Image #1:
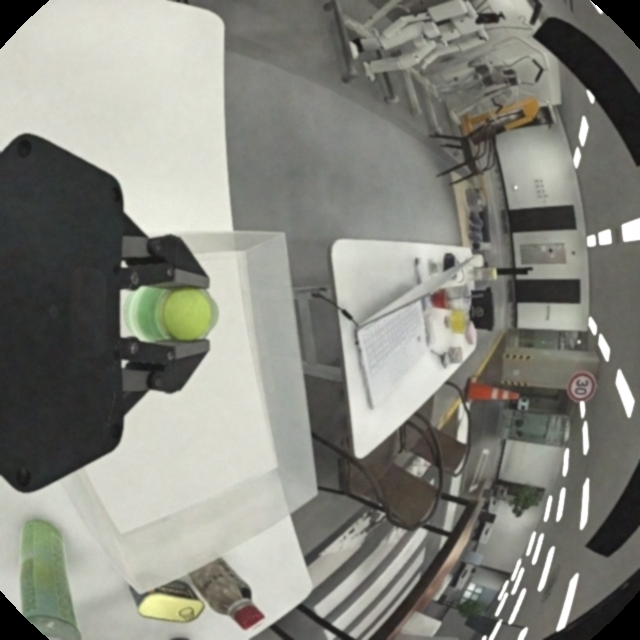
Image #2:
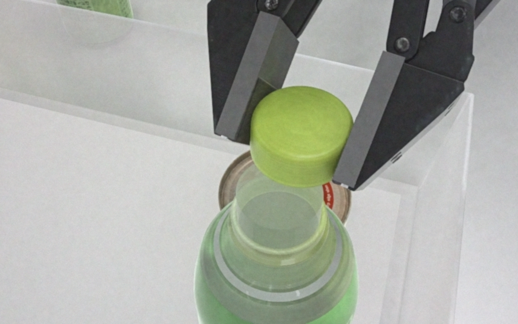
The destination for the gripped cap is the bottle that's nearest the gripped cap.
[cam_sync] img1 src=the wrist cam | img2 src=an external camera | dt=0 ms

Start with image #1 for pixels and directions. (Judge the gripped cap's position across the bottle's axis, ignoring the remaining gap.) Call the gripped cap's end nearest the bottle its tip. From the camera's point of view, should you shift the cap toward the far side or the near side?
The far side

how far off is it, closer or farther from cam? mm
closer, 14.5 mm
